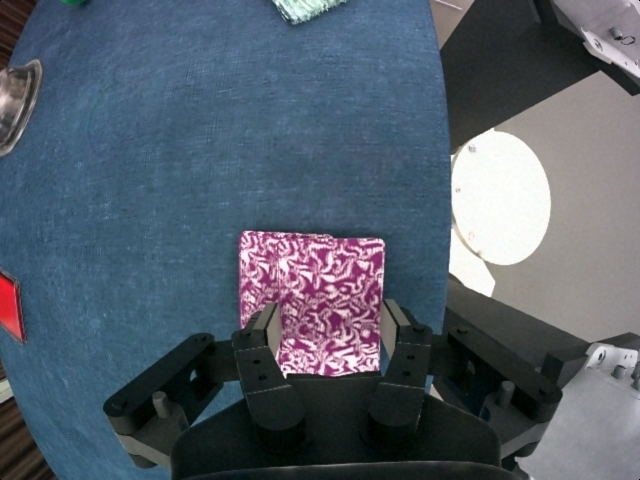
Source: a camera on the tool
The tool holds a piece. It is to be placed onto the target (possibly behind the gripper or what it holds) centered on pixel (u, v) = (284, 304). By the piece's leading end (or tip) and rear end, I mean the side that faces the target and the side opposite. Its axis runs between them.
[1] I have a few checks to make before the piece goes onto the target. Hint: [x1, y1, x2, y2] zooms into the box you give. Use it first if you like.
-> [200, 140, 500, 440]
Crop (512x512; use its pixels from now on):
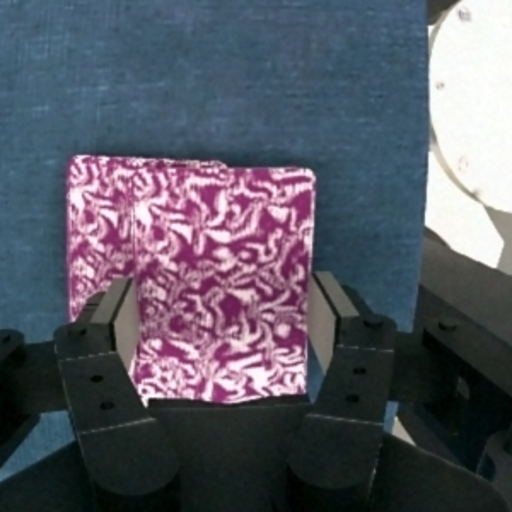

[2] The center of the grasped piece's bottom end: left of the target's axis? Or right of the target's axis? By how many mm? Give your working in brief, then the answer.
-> Leading end at [222, 300], target at [144, 281]
Gap along the axis ≈ 12.9 mm
Pushed straight on, it lands at [221, 288]
Its miss has a component of 77.5 px right
Scale that way ≈ 2.76 px/mm
Offset = 77.5 / 2.76 = 28.1 mm
Final answer: 28.1 mm right

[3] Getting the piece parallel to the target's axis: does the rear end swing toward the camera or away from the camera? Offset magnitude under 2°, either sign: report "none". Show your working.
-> If it were straight, the piece would be seen about 19° from end-on
It's seen about 24° from end-on
Its rear end leans 24 - 19 = 5° away from the camera, so its leading end points toward the camera
Final answer: Toward

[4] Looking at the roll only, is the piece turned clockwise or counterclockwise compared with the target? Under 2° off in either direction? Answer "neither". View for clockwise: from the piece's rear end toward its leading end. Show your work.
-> Across its leading end, its midline runs from [131, 300] to [312, 297]
Matched to the target, that would run from [131, 294] to [312, 303]
So it's rolled about 4° counterclockwise
Final answer: Counterclockwise

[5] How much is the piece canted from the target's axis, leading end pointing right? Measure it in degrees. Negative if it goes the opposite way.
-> -1

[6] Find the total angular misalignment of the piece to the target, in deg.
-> 5
